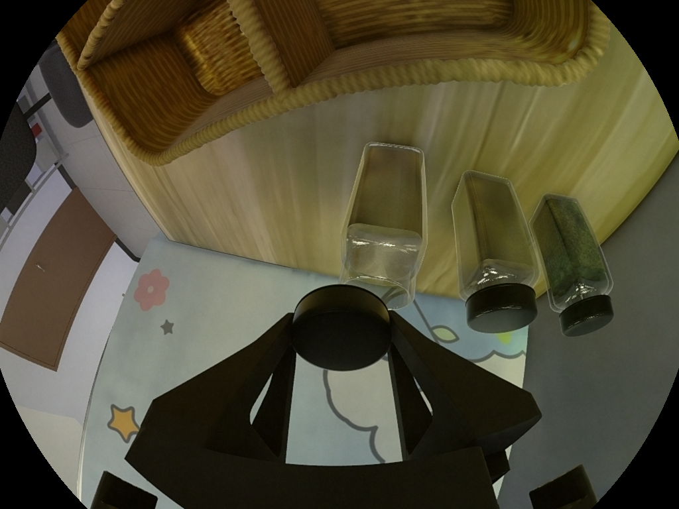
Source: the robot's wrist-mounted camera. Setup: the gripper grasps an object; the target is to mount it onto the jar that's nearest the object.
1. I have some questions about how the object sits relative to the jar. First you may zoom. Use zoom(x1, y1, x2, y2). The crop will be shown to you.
zoom(270, 240, 470, 440)
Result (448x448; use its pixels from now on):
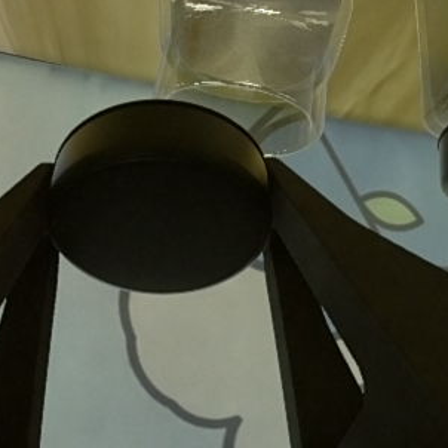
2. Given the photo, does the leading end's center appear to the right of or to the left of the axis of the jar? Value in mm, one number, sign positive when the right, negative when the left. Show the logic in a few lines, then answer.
Leading end at [160, 184], jar at [236, 125]
Gap along the axis ≈ 16.1 mm
Pushed straight on, it lands at [175, 114]
Its miss has a component of 61.6 px to the left
Scale that way ≈ 4.68 px/mm
Offset = 61.6 / 4.68 = 13.2 mm
So: -13.2
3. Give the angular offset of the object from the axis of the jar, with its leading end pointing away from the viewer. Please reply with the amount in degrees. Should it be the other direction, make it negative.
28
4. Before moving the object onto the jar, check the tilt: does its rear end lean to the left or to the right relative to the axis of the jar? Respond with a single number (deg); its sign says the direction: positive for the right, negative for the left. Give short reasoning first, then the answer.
Leading end at [160, 184]
10 mm back along its center line: [158, 221]
If it were straight, that would be at [150, 231]
The difference has a component of 7.5 px to the right
At about 5.22 px/mm, that's 7.5 / 5.22 = 1.4 mm
Its rear end leans asin(1.4 / 10) = 8° that way, so its leading end points to the left
So: 8
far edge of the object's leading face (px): [158, 251]
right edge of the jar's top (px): [321, 140]
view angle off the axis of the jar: 65 deg
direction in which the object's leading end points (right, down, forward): [0.04, -0.48, 0.87]
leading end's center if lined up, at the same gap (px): [224, 196]
